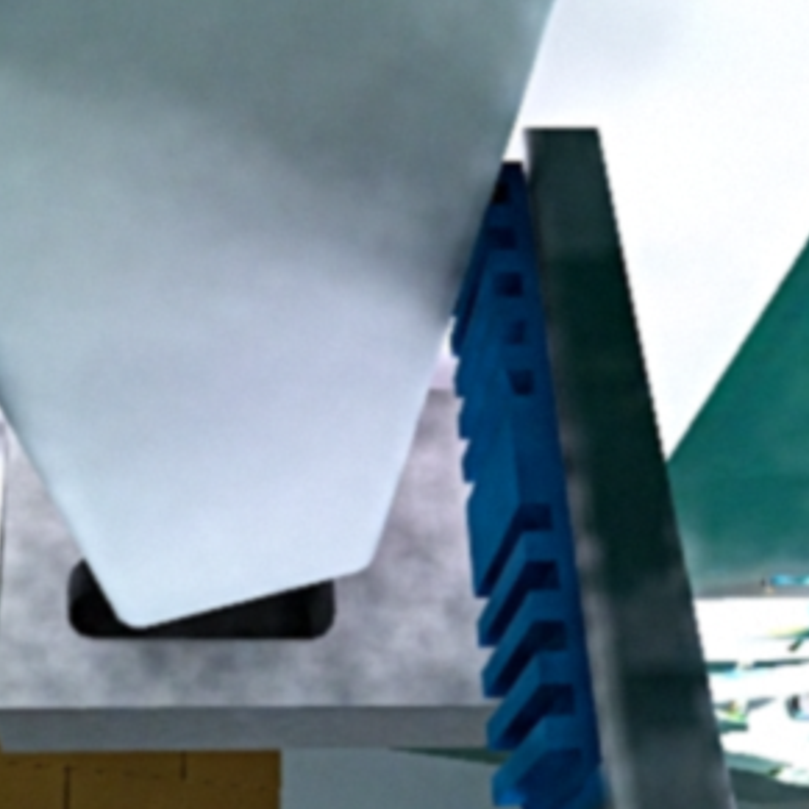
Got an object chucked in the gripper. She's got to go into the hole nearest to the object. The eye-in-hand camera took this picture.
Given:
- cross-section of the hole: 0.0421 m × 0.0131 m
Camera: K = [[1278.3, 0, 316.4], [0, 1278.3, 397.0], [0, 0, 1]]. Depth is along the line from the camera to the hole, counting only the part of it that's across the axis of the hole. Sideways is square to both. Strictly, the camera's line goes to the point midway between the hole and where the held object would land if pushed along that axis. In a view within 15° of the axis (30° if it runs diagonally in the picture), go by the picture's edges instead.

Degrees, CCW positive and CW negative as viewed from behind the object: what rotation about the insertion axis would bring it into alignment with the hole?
-13°
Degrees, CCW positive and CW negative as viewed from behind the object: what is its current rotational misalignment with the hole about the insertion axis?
13°
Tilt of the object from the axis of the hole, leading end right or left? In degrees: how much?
Right, 7°
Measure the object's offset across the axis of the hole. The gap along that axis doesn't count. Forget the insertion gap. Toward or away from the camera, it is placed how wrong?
Too far away from the camera
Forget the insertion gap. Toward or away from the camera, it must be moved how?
Toward the camera
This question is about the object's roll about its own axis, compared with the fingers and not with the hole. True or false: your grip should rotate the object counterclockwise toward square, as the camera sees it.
False
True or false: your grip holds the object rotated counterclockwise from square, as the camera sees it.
True
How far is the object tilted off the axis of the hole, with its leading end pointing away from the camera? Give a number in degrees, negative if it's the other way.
+5
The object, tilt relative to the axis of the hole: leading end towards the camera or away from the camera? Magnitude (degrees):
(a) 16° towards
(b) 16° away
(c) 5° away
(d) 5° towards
c
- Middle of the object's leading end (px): (242, 561)
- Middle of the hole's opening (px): (203, 597)
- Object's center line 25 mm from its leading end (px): (239, 517)
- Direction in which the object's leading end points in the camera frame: [-0.04, 0.35, 0.93]
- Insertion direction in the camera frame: [-0.18, 0.39, 0.91]
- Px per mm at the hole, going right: 6.4
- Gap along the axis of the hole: 8.8 mm
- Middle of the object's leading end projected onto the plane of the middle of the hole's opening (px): (235, 576)
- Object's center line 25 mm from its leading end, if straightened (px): (265, 511)
